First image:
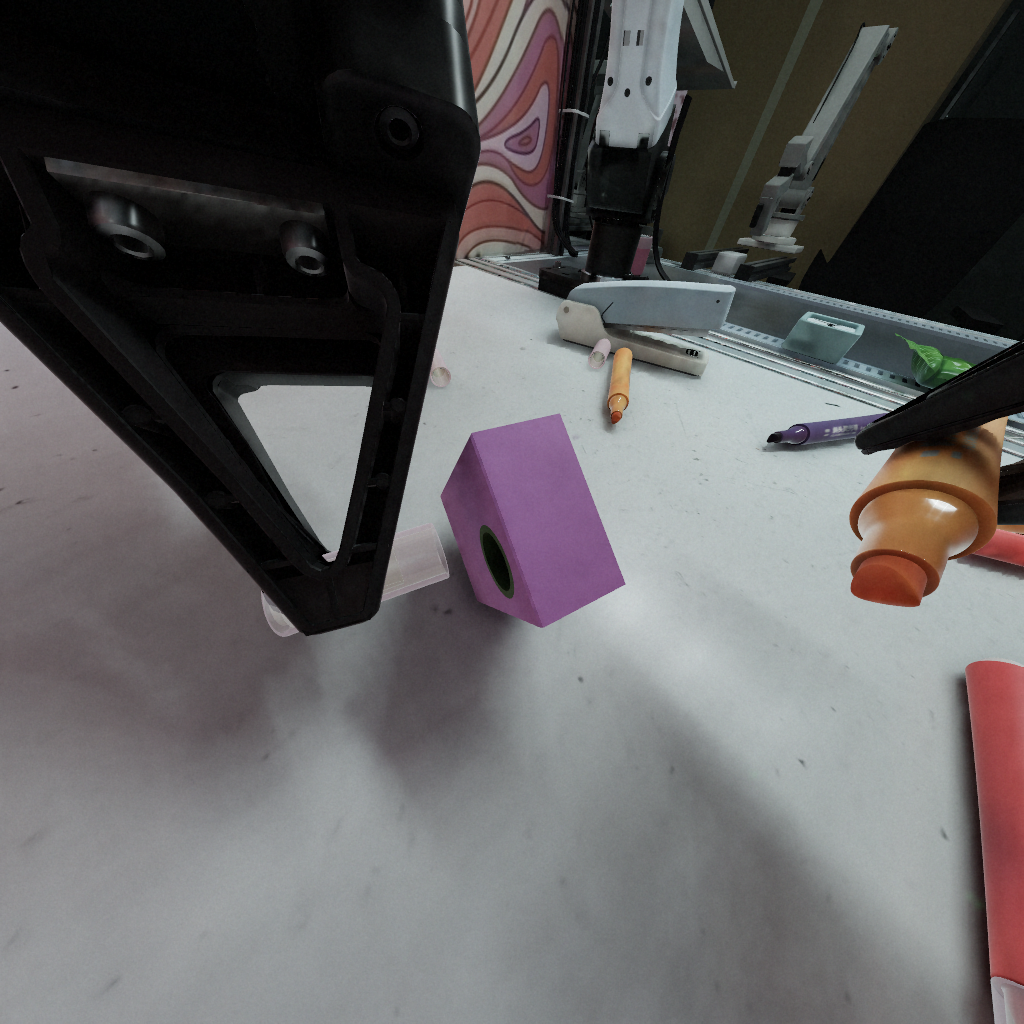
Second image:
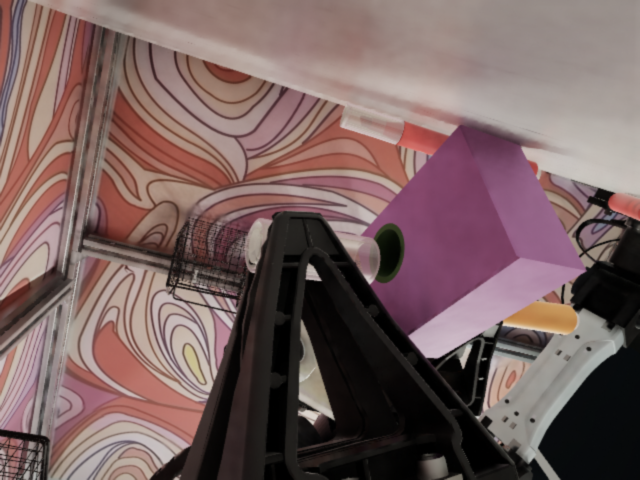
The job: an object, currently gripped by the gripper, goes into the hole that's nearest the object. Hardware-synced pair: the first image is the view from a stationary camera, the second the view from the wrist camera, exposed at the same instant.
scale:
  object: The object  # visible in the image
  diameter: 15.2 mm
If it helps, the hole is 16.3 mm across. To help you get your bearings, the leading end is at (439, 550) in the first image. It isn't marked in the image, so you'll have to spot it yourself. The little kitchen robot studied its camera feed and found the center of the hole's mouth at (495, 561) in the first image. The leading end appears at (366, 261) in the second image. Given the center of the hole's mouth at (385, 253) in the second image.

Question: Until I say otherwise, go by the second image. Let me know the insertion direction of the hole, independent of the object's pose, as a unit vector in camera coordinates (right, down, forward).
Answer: [0.89, 0.16, 0.43]
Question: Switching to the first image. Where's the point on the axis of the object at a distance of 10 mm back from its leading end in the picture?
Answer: (400, 563)
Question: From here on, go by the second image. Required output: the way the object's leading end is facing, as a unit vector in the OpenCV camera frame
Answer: [0.88, 0.15, 0.45]
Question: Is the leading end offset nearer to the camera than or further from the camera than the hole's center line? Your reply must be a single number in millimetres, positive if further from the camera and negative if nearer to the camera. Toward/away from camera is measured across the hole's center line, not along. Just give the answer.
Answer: -8.0
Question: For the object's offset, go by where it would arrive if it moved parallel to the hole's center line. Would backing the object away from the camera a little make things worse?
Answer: No
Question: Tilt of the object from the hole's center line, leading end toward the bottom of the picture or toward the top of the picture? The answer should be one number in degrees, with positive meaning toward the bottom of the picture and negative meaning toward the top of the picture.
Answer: -1
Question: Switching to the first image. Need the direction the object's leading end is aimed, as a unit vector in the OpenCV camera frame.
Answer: [0.89, -0.28, 0.35]
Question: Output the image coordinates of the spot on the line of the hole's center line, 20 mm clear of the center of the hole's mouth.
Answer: (420, 591)
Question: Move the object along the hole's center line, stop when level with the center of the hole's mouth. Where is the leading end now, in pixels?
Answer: (481, 534)
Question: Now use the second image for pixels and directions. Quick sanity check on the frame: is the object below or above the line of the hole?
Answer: Below
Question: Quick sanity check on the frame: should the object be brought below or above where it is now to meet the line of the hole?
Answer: Above
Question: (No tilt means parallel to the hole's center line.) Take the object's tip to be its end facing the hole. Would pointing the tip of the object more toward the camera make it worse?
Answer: No
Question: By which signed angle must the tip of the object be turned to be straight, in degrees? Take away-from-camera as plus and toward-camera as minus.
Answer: -2°
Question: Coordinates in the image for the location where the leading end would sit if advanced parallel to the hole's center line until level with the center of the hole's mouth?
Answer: (397, 267)
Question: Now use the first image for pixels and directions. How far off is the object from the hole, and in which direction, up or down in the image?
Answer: 8.0 mm up
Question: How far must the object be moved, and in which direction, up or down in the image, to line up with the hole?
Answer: 8.0 mm down
